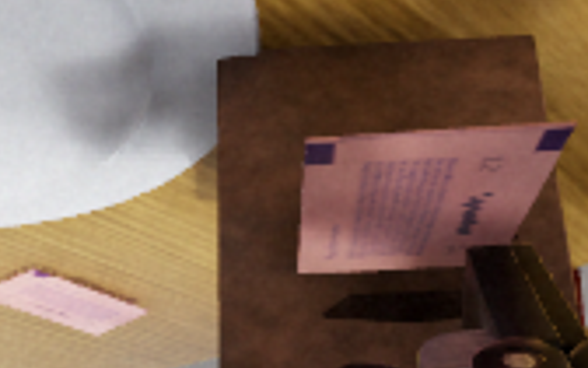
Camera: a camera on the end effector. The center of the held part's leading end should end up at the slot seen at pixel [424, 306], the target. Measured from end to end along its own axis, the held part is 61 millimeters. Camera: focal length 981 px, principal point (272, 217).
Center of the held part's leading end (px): (398, 268)
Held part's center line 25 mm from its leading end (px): (412, 224)
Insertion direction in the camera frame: [0.05, 0.41, 0.91]
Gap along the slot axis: 0.014 m
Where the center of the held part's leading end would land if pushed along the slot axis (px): (393, 296)
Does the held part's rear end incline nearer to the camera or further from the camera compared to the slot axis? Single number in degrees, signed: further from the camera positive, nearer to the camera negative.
-5
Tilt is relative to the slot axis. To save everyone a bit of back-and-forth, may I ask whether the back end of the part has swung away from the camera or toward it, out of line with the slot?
Toward
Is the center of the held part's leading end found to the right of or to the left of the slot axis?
Left
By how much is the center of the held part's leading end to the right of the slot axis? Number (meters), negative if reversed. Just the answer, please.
-0.006
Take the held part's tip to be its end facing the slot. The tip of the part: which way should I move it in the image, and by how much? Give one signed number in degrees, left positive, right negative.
-3°
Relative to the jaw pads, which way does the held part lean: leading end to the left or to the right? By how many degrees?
1° left
